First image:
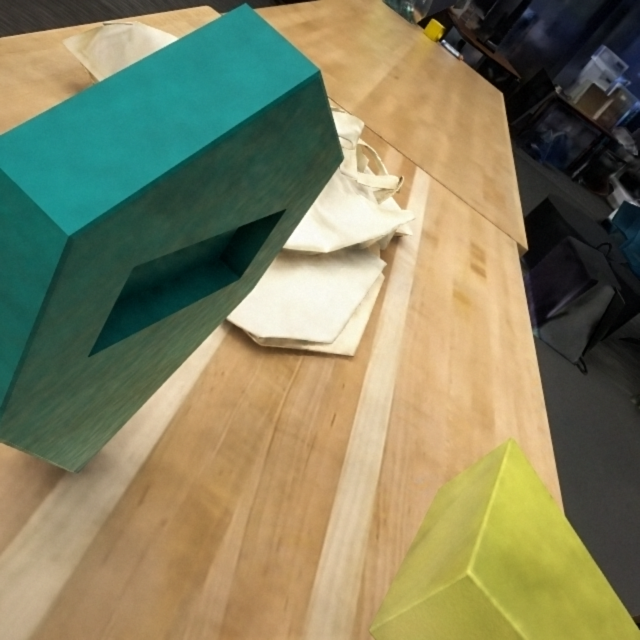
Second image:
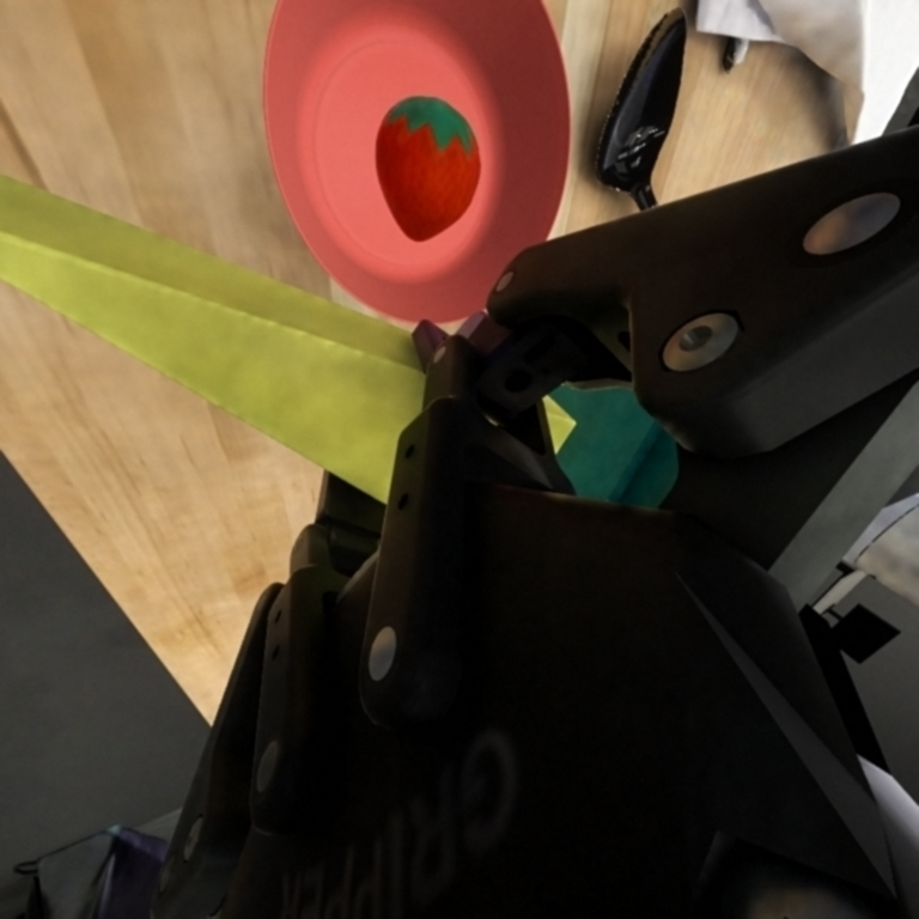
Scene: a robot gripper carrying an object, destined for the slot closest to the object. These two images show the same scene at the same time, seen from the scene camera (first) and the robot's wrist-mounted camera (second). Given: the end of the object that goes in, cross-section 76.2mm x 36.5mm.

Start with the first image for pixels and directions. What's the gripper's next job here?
Tilt the object's tail end 3.9 degrees up in the image, pivoting on its leading end. Twist it 6.2 degrees counterclockwise, as seen from its tail end. Then guide it straight in.

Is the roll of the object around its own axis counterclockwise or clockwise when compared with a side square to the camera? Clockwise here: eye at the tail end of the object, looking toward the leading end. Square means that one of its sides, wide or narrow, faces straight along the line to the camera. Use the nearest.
Counterclockwise
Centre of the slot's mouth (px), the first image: [198, 274]
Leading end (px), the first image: [449, 519]
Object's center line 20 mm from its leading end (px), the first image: [496, 571]
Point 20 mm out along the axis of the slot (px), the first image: [242, 317]
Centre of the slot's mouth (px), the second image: [652, 481]
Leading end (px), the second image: [506, 472]
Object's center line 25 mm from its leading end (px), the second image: [457, 465]
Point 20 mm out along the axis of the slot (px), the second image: [631, 480]
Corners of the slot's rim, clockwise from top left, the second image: [662, 408], [723, 439], [643, 552], [599, 513]
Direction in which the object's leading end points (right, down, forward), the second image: [0.85, 0.14, 0.51]
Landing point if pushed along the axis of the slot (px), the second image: [651, 481]
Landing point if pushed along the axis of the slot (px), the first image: [198, 275]
